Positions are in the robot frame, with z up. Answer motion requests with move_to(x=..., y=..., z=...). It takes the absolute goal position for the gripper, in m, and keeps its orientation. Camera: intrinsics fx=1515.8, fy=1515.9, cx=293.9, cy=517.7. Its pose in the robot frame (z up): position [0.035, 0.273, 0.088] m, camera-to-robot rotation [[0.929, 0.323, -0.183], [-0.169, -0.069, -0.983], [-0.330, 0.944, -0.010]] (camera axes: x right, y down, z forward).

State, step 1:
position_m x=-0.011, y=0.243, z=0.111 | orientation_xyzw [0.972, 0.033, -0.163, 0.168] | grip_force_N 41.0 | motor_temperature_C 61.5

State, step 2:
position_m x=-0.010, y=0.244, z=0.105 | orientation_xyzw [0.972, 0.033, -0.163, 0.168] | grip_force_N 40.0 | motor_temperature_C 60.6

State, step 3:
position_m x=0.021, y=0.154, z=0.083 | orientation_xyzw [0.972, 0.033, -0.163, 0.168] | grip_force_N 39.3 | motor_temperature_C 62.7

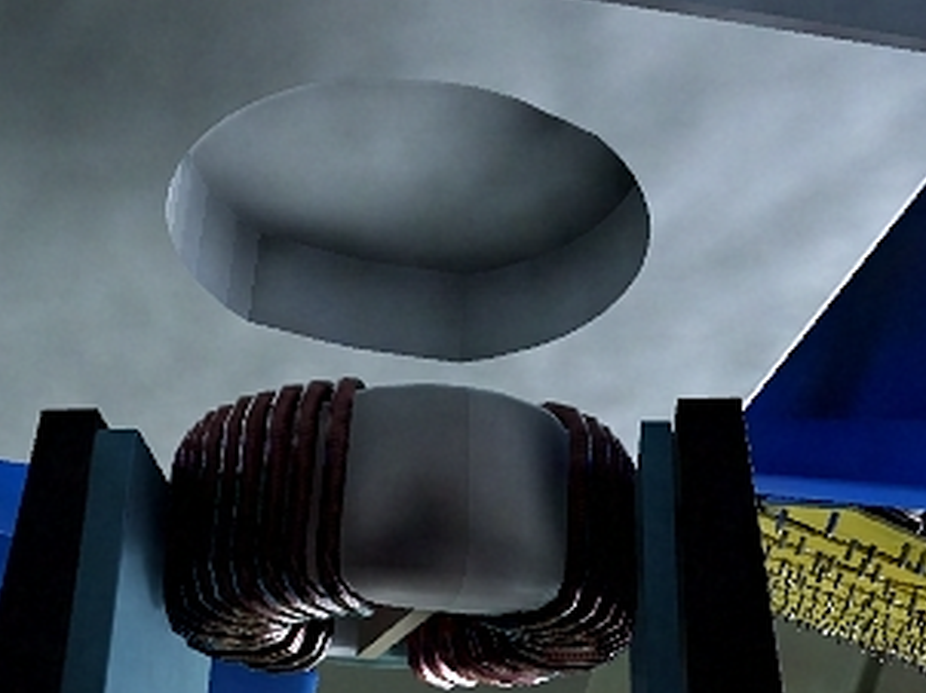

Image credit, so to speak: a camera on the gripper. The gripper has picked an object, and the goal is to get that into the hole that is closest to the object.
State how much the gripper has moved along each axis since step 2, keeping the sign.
x=0.031, y=-0.090, z=-0.022
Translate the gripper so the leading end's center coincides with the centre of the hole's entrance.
move_to(x=0.014, y=0.146, z=0.066)
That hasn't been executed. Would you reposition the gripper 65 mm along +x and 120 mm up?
move_to(x=0.086, y=0.154, z=0.203)
